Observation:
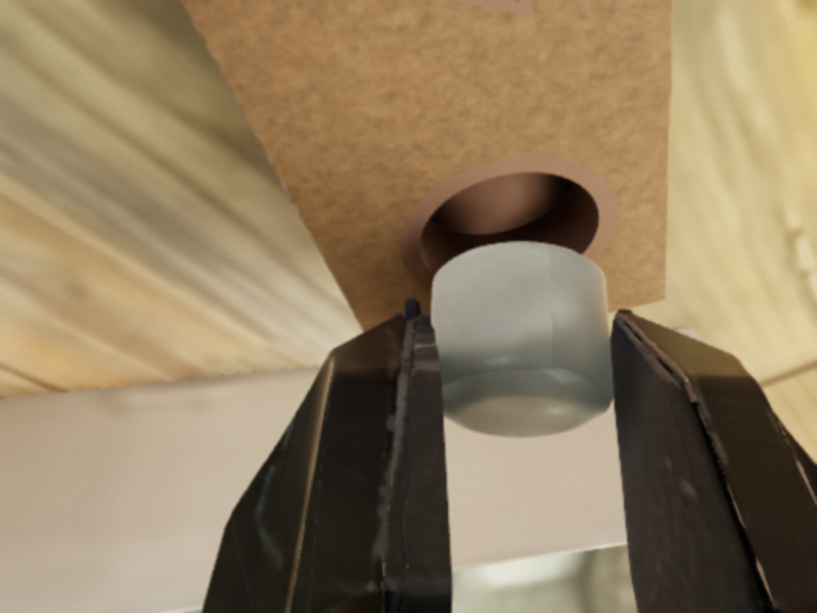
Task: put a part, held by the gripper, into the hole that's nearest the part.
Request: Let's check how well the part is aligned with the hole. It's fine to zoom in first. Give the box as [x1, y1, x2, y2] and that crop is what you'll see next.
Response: [320, 160, 710, 550]
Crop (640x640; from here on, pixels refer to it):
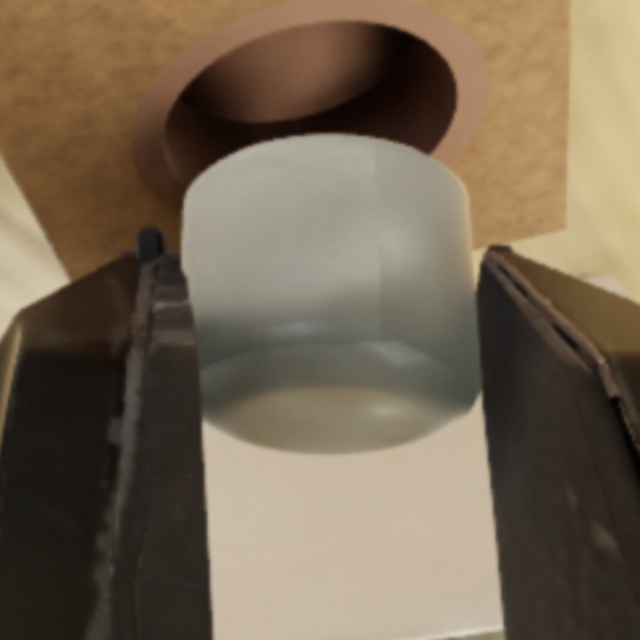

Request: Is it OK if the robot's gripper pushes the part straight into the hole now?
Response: Not yet. Swing the part's tail end 11.1 deg right and 5.7 deg toward the camera, pivoting on its leading end. Move the part 1.7 mm toward the camera. Then guide it straight in.
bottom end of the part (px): [324, 204]
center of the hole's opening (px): [310, 126]
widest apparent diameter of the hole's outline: 300 px
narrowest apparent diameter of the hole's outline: 186 px
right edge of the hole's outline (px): [457, 89]
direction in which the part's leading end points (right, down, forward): [0.05, -0.89, 0.46]
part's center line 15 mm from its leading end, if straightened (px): [364, 371]
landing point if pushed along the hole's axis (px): [308, 140]
